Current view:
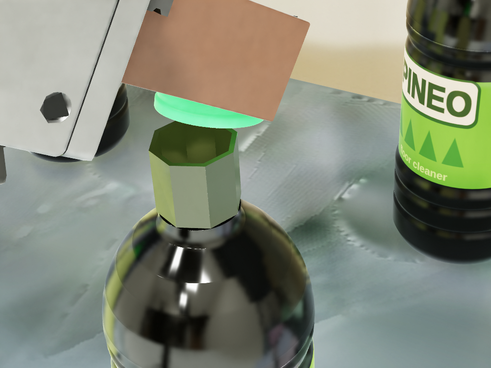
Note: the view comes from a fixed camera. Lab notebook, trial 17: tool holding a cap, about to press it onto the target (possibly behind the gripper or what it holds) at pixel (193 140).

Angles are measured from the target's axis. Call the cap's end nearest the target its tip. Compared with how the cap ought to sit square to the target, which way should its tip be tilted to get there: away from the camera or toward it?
Away from the camera
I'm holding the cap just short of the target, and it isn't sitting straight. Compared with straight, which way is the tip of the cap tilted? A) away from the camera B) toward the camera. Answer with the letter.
B
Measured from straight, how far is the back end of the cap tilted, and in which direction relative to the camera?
15°, away from the camera
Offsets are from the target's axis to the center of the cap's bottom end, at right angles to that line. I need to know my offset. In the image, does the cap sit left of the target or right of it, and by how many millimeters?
Right of it, 5 mm
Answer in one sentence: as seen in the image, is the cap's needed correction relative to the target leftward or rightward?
Its needed correction is leftward.
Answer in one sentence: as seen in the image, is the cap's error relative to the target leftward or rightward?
Its error is rightward.
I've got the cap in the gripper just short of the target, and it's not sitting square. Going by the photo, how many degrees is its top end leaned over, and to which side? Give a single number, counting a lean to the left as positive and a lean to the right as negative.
-10°
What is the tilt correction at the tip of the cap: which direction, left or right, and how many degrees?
Right, 10°
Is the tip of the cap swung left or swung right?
It's swung left.
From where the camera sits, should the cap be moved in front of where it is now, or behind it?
in front
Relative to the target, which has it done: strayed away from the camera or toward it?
away
